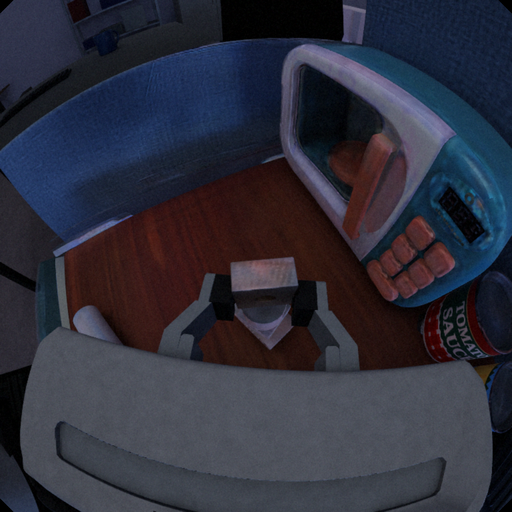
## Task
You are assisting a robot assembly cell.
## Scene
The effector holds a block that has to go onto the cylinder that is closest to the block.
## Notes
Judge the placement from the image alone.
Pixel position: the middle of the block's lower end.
(263, 294)

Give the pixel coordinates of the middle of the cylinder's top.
(263, 301)

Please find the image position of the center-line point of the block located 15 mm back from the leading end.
(263, 284)

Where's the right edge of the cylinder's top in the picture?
(287, 300)

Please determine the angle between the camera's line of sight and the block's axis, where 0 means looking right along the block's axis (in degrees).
18

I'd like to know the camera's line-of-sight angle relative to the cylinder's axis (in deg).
14

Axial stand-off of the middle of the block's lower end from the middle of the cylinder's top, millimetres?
Can't tell exactly from nearly end-on: roughly 13 to 29 mm. A look from the side would help.

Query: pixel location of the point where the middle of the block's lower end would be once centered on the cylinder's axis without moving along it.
(263, 293)

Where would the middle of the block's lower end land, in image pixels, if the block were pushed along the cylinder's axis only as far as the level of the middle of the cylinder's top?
(263, 301)

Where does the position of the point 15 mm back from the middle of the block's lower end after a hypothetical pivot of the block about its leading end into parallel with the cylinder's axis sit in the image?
(263, 285)

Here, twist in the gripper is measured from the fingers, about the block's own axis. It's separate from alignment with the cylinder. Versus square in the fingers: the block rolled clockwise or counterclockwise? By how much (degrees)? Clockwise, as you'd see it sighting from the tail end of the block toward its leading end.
10° counterclockwise

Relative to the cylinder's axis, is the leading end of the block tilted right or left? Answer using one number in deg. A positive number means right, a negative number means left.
-1

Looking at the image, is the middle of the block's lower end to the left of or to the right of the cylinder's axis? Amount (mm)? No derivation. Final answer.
0.0 mm

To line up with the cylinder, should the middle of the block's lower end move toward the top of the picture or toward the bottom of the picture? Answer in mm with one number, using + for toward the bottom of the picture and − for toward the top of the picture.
-0.5

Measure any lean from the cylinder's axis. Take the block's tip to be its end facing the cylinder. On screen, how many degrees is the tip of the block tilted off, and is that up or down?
2°, down

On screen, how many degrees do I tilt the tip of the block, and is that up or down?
2°, up
